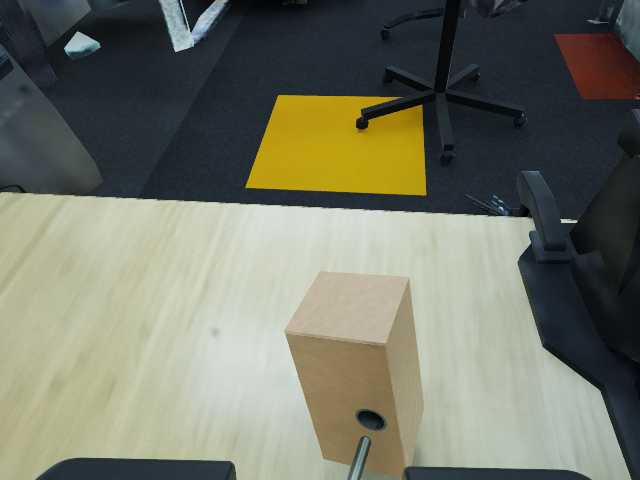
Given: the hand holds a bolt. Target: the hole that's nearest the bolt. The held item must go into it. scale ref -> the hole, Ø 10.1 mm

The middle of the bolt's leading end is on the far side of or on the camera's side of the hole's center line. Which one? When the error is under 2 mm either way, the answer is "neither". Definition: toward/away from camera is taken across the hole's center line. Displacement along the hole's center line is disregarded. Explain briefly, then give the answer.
Leading end at [366, 438], hole at [370, 420]
Gap along the axis ≈ 8.1 mm
Pushed straight in, it lands at [372, 419]
Its miss has a component of 0.9 px towards the camera
Scale that way ≈ 1.57 px/mm
Offset = 0.9 / 1.57 = 0.6 mm
Answer: neither
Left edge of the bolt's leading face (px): [360, 436]
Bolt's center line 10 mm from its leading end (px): [358, 464]
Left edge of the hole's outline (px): [357, 414]
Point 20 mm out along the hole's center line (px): [354, 469]
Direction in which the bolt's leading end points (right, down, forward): [0.35, -0.60, 0.72]
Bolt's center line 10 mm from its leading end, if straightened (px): [358, 463]
